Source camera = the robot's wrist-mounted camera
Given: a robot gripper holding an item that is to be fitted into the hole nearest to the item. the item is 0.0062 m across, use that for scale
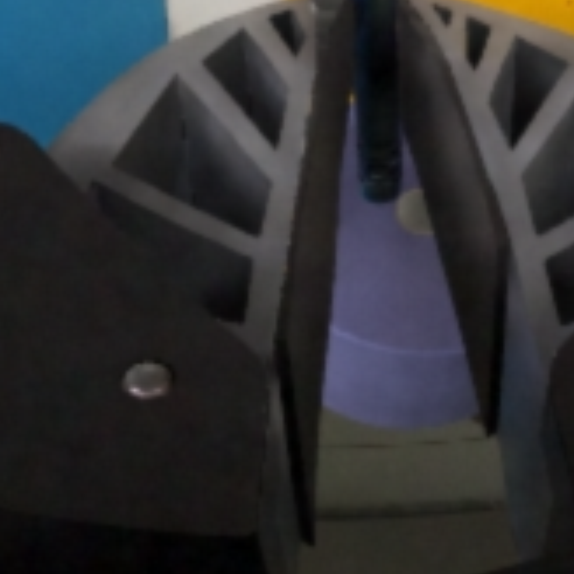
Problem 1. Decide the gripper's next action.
Swing the item's rear end 5 deg right and 10 deg towards the camera, pivoting on its leading end. Move the item 6.6 mm right and 2.6 mm away from the camera. Then push it straight in.
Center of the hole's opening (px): [424, 211]
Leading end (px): [380, 191]
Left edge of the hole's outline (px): [398, 208]
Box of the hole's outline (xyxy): [398, 191, 449, 231]
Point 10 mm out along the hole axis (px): [430, 176]
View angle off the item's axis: 43 deg
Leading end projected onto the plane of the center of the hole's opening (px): [377, 219]
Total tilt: 11 deg
